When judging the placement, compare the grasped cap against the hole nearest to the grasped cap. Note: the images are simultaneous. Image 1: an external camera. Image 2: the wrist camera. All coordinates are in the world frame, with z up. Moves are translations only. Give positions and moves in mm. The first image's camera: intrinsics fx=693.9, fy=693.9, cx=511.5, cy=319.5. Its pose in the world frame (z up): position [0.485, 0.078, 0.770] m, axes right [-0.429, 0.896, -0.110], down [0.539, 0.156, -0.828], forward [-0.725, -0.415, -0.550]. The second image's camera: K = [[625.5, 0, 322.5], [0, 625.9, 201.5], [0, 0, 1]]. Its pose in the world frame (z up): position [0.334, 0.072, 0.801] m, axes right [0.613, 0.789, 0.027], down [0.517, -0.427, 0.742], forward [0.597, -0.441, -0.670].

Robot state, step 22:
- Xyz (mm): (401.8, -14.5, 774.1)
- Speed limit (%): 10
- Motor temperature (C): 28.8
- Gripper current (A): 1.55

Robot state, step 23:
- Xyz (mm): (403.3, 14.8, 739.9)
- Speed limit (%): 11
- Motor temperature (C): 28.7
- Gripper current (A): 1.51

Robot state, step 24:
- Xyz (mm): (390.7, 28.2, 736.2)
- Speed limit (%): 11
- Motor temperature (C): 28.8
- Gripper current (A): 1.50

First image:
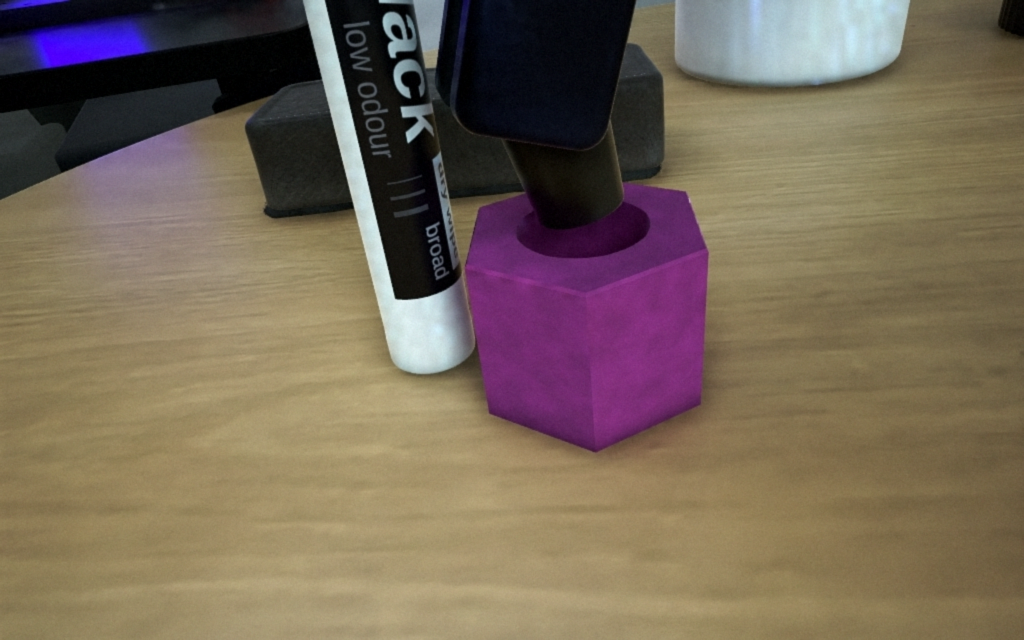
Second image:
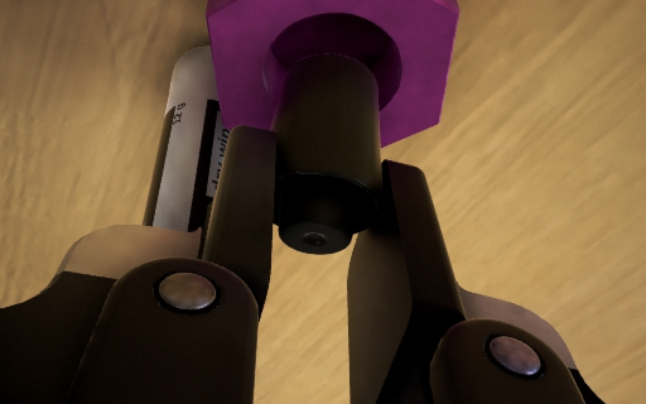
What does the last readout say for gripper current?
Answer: 1.50 A
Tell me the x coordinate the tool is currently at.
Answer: 390.7
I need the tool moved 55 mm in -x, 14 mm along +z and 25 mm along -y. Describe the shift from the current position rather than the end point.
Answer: (-55.0, -25.0, 14.0)
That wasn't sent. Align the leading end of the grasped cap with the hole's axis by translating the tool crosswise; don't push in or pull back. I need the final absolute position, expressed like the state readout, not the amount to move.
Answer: (391.1, 28.4, 736.2)
